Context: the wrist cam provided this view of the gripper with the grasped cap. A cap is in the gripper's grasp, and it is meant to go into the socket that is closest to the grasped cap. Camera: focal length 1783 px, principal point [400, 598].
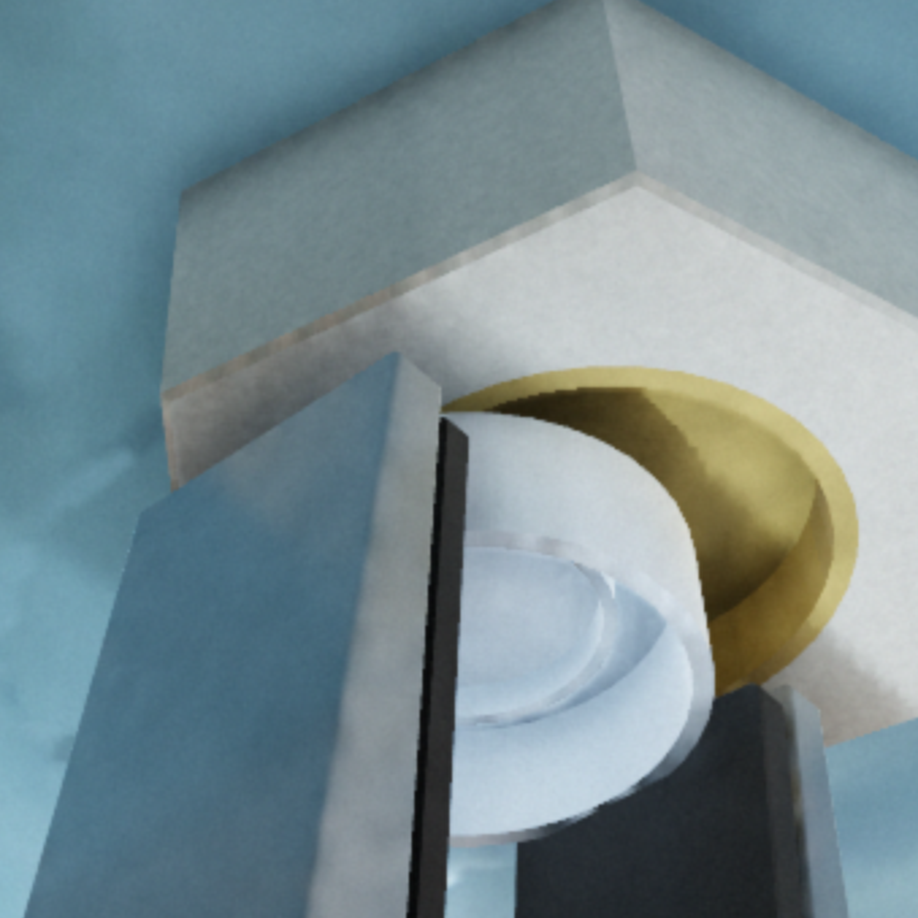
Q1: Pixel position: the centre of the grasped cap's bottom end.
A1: [461, 578]
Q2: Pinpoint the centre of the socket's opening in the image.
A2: [585, 574]
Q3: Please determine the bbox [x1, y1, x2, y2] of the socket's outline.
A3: [340, 386, 833, 727]
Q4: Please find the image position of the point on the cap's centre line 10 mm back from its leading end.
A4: [465, 681]
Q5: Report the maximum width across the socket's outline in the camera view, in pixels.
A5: 494
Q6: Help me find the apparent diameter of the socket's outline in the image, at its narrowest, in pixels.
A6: 336
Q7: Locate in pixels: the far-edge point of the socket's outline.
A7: [595, 726]
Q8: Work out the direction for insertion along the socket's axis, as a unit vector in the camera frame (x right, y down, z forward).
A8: [-0.02, -0.74, 0.68]
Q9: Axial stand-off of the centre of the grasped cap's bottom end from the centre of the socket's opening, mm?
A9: 1 mm
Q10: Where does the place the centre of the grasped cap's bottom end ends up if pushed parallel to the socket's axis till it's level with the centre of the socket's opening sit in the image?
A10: [461, 571]
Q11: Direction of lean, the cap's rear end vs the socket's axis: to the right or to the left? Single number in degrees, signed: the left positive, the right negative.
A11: +1.1
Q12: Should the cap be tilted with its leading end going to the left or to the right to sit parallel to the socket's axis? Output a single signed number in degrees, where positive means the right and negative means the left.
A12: -1.1
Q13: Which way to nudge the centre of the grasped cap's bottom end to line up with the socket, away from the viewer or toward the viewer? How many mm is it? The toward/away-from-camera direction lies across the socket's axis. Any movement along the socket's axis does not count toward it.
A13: 2 mm away
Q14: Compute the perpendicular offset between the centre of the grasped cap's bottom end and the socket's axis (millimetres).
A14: 9
